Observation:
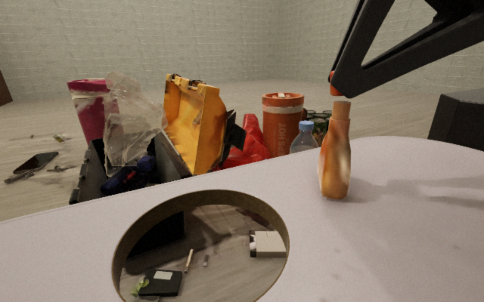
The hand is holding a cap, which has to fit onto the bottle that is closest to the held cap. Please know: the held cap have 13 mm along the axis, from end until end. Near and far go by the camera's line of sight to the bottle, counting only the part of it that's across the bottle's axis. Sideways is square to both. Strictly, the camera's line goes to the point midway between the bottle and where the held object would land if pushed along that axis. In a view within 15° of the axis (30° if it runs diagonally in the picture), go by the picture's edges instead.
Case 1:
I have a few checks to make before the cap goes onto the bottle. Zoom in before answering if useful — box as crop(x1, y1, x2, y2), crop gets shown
crop(310, 50, 410, 150)
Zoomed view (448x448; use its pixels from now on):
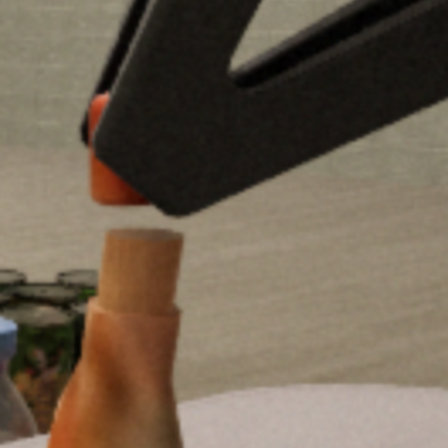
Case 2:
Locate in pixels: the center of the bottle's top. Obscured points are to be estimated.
[144, 234]
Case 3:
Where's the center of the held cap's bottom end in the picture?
[142, 197]
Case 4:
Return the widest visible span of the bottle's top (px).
79 px
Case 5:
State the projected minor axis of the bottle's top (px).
13 px
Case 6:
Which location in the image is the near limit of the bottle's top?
[143, 240]
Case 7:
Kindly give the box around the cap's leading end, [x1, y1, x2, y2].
[90, 187, 196, 209]
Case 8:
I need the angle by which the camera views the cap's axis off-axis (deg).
79°
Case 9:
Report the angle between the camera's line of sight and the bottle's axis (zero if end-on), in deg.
80°
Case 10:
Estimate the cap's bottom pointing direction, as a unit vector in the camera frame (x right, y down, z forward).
[0.17, 0.91, 0.36]
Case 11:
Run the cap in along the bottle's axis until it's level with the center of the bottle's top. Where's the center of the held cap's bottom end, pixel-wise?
[138, 227]
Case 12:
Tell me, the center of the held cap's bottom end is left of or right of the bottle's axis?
Left
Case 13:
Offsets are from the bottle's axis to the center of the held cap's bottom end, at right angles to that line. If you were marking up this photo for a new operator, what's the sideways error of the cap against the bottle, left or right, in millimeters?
Left, 1 mm
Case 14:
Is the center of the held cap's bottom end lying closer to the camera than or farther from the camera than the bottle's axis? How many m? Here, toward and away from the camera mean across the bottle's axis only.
Unclear from this view: somewhere between 0.004 m closer and 0.007 m farther. I'd look again from closer, or from another side.
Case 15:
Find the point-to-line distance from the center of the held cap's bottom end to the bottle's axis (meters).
0.005 m
